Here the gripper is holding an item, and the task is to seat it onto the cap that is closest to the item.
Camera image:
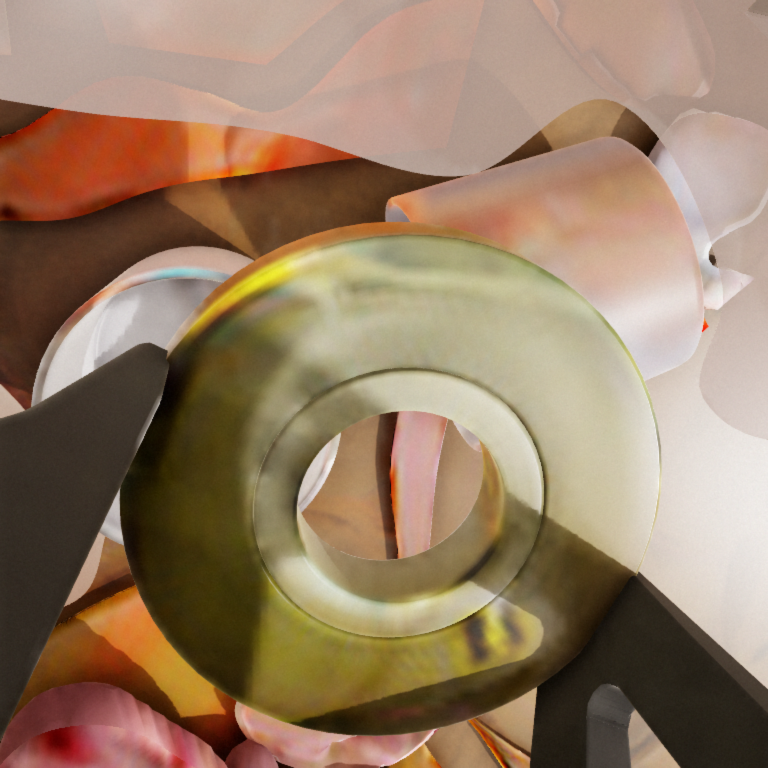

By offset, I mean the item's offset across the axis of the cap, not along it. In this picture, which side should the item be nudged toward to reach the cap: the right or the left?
It should be nudged toward the left.
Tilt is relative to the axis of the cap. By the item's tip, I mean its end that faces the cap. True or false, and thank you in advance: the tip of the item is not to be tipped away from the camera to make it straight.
False
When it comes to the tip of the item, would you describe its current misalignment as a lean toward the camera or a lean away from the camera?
Toward
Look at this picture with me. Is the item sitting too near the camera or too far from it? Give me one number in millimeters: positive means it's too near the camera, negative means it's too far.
+1 mm
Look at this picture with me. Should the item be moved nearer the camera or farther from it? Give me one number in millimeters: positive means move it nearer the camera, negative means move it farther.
-1 mm
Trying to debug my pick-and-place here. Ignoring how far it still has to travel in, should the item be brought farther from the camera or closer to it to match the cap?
Farther
